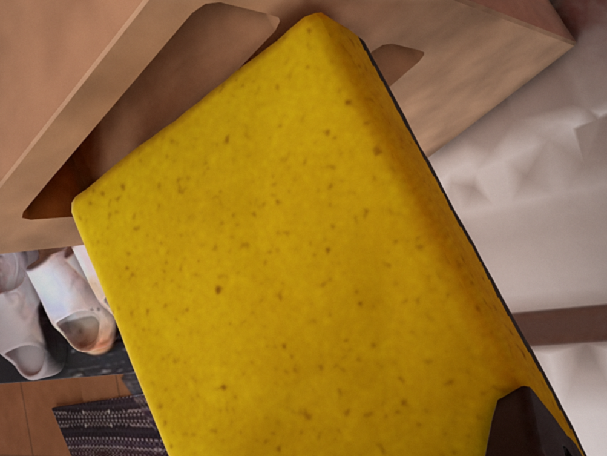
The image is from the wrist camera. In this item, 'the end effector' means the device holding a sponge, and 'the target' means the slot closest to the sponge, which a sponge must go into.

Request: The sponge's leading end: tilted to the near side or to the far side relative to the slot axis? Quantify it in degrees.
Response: near side, 1°
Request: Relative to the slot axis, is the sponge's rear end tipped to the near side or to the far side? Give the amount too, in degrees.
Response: far side, 1°
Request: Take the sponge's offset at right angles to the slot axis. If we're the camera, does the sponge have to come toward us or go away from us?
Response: toward us
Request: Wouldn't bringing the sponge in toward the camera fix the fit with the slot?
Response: Yes
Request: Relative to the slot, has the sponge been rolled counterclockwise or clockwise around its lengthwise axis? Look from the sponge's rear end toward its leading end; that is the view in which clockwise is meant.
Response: clockwise
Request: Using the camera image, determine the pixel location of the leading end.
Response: [204, 116]
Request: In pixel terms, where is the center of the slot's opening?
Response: [141, 126]
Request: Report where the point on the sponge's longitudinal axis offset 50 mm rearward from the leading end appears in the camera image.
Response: [304, 328]
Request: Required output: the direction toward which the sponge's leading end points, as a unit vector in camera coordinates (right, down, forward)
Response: [-0.43, -0.87, 0.24]
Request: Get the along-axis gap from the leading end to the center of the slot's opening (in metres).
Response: 0.0035 m
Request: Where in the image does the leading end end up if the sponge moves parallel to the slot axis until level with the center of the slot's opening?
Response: [198, 103]
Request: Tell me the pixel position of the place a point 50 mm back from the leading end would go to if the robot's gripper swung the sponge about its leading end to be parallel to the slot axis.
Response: [309, 325]
